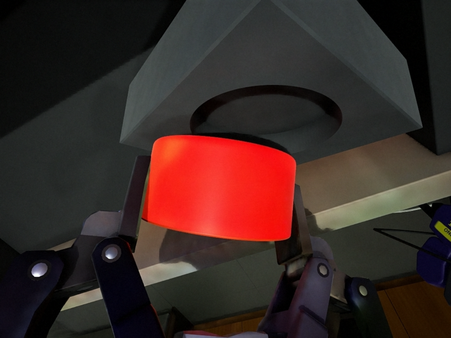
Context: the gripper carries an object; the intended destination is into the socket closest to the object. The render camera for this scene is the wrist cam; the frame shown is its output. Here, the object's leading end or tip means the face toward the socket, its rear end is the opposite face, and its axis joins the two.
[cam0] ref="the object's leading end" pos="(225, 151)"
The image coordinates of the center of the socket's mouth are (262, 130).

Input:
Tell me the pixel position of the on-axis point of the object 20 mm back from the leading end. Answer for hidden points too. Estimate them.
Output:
(219, 191)
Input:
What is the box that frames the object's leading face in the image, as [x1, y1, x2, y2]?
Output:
[155, 133, 295, 162]
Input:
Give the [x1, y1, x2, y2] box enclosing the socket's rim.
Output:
[189, 85, 342, 156]
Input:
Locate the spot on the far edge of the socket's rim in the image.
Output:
(258, 156)
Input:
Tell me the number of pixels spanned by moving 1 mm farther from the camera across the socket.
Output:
1.0
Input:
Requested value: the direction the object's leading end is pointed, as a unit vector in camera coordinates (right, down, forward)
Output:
[0.14, -0.99, 0.08]
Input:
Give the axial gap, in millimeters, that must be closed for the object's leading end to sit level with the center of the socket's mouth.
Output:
8.9 mm
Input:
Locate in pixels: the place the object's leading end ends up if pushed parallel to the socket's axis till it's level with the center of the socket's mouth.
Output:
(225, 134)
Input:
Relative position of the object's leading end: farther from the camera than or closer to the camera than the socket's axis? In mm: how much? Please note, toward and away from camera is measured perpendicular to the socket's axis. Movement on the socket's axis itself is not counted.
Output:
4.3 mm farther
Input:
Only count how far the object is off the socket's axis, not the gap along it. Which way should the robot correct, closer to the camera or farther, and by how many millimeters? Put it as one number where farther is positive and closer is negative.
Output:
-4.3 mm
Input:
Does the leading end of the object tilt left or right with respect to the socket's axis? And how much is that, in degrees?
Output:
7° right
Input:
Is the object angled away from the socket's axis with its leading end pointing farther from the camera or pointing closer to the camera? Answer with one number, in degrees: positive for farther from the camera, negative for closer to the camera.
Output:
-13
